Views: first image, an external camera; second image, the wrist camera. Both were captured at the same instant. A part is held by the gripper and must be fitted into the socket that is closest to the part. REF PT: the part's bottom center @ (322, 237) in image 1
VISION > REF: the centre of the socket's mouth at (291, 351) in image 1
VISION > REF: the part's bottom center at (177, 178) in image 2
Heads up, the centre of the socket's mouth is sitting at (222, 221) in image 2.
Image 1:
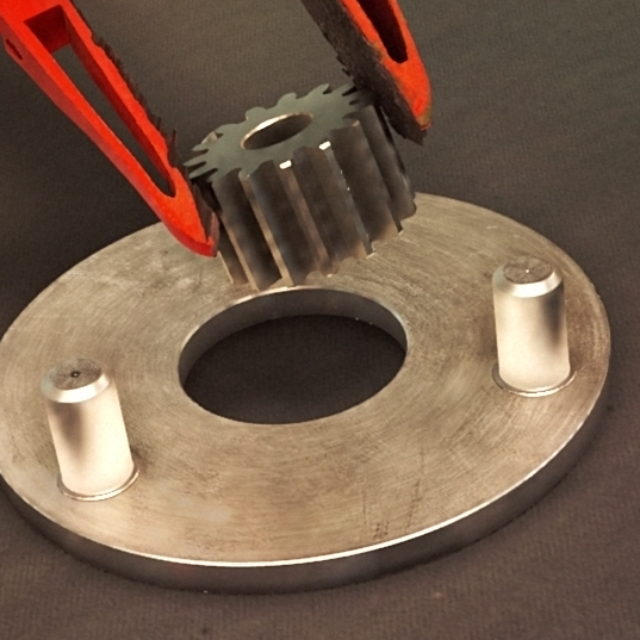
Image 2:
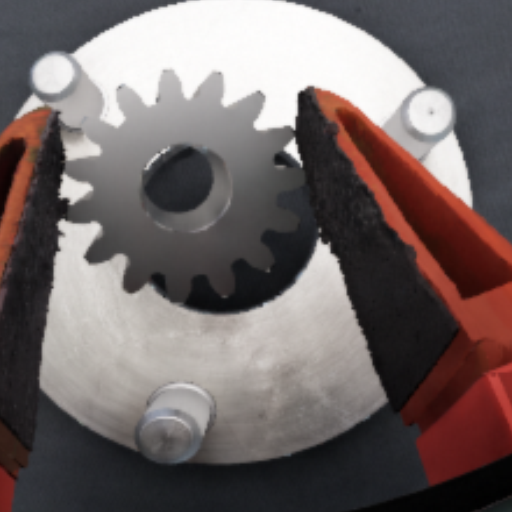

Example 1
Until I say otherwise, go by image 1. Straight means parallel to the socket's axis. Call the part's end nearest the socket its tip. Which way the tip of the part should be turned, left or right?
It should be turned to the left.

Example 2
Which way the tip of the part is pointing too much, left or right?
It points too much to the right.

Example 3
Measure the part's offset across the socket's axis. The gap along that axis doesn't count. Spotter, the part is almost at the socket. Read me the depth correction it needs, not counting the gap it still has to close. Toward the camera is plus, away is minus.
-4 mm

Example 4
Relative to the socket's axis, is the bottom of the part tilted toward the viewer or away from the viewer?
Toward

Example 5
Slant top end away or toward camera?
toward

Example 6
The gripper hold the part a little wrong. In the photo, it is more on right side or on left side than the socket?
Right side

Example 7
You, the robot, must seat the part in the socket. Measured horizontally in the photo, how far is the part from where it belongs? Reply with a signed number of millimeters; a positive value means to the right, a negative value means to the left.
+10 mm
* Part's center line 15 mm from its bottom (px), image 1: (295, 175)
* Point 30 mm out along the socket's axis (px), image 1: (273, 236)
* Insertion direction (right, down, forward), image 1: [0.12, 0.82, 0.56]
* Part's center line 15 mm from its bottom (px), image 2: (182, 184)
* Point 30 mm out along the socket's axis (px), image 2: (216, 208)
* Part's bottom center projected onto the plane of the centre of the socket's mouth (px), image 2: (191, 197)
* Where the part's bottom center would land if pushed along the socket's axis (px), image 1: (339, 355)
